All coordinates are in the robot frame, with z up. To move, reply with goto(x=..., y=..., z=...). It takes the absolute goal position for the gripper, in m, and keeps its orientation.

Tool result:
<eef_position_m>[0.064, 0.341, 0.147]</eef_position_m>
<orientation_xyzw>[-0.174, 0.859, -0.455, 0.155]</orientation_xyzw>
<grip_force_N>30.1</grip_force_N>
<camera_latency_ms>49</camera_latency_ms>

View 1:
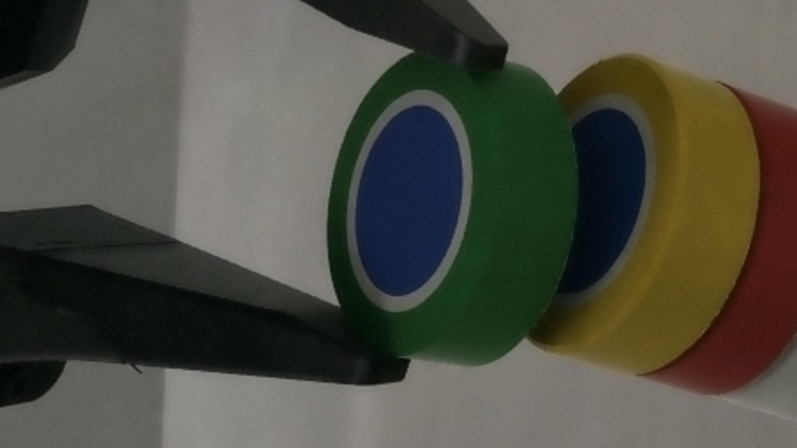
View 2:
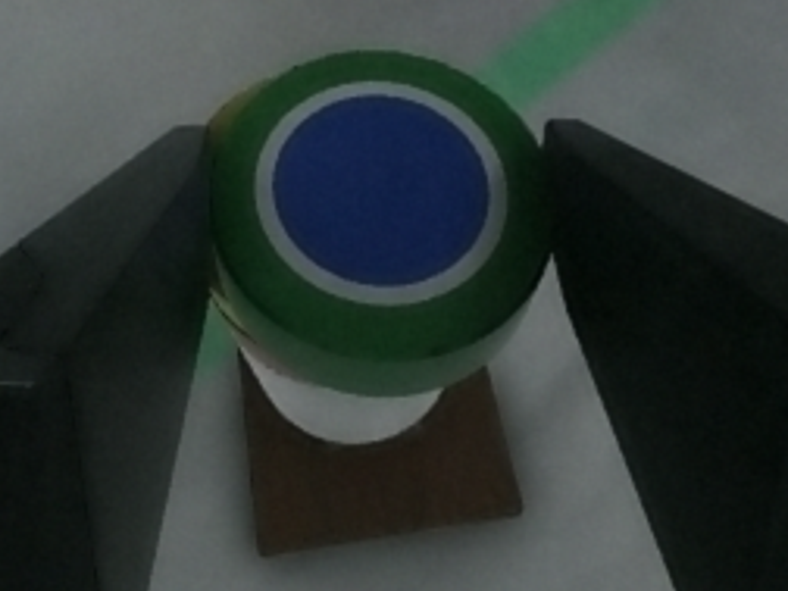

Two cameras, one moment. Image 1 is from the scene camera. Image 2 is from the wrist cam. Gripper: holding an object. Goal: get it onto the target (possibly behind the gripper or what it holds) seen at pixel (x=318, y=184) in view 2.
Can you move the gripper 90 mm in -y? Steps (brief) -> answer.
Now at [0.064, 0.341, 0.147]
Move by [0.000, -0.090, 0.000]
x: 0.064 + 0.000 = 0.064
y: 0.341 - 0.090 = 0.251
z: 0.147 + 0.000 = 0.147
So: goto(x=0.064, y=0.251, z=0.147)

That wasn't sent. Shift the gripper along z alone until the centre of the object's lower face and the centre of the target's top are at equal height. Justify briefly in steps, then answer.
Now at [0.064, 0.341, 0.147]
Move by [0.000, 0.000, -0.006]
x: 0.064 + 0.000 = 0.064
y: 0.341 + 0.000 = 0.341
z: 0.147 - 0.006 = 0.141
So: goto(x=0.064, y=0.341, z=0.141)
